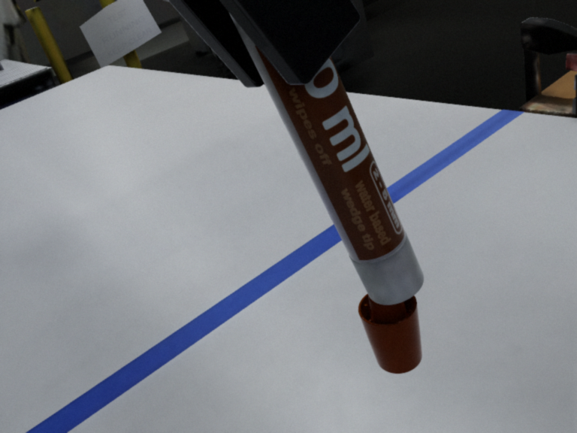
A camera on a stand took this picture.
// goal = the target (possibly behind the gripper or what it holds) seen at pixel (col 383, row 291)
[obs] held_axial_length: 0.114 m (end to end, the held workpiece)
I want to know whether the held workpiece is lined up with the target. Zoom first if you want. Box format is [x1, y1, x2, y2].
[350, 200, 510, 360]
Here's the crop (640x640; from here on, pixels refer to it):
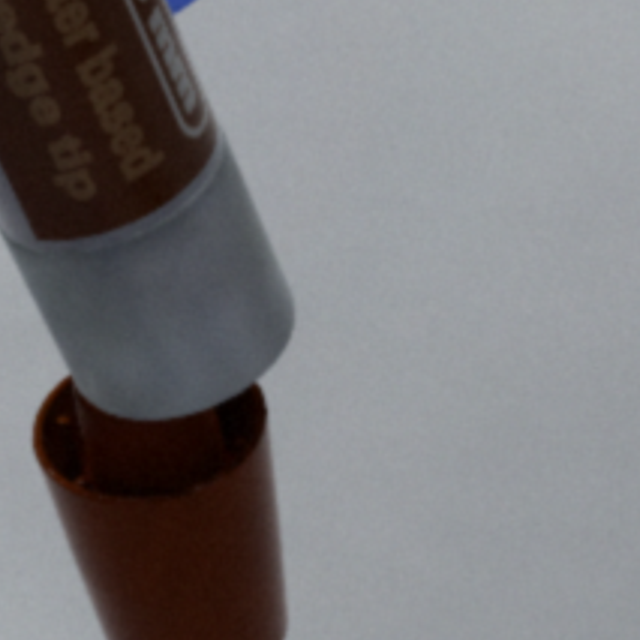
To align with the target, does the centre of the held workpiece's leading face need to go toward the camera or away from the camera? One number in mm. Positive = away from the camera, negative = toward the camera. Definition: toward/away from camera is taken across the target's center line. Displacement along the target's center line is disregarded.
+0.4
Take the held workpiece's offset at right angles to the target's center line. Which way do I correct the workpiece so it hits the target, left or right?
left
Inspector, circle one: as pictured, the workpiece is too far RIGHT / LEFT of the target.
Right
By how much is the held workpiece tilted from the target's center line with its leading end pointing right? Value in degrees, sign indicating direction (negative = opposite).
+9
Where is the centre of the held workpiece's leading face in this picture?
(182, 338)
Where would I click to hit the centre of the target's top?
(134, 367)
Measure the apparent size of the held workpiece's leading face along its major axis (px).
235 px
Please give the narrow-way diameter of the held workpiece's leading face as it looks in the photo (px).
146 px
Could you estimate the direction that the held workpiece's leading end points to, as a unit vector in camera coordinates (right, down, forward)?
[0.43, 0.79, 0.44]
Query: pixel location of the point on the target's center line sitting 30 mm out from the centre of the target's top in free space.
(54, 38)
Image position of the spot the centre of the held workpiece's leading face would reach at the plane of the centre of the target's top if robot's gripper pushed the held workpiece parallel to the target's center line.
(187, 360)
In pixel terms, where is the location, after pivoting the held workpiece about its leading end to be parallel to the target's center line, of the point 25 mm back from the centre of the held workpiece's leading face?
(120, 62)
